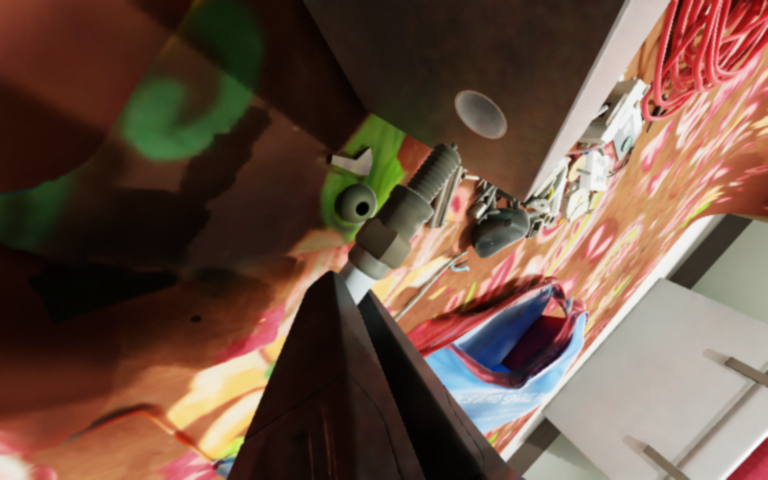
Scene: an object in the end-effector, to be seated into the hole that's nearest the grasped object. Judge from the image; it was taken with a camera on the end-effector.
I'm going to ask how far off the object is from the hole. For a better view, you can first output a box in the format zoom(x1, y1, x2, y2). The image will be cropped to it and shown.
zoom(290, 30, 580, 320)
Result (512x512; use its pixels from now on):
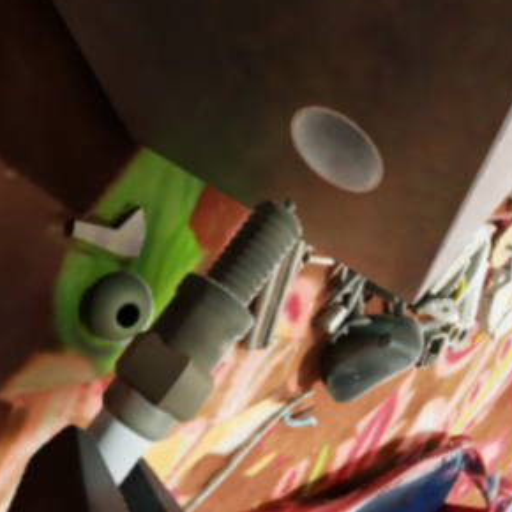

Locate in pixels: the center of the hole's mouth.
(334, 152)

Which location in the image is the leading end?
(291, 202)

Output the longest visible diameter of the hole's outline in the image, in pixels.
99

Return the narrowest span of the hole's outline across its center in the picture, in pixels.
57

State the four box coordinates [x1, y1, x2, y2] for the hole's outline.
[294, 110, 378, 188]

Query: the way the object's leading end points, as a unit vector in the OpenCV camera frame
[0.59, -0.81, 0.01]

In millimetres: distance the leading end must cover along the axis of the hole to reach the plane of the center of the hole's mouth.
7.9 mm

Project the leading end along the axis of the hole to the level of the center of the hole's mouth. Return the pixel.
(322, 165)

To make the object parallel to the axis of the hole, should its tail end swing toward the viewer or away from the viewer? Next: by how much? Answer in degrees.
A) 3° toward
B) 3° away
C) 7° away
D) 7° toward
B

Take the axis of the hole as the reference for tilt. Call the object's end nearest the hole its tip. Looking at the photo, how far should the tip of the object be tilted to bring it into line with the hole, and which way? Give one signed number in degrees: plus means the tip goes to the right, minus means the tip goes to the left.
3°

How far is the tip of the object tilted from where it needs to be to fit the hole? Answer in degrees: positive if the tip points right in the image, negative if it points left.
-3°

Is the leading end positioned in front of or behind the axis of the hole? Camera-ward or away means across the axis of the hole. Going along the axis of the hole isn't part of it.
behind

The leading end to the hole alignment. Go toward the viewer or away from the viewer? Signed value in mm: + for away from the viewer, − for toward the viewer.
-5.5

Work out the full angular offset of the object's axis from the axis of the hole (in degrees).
4
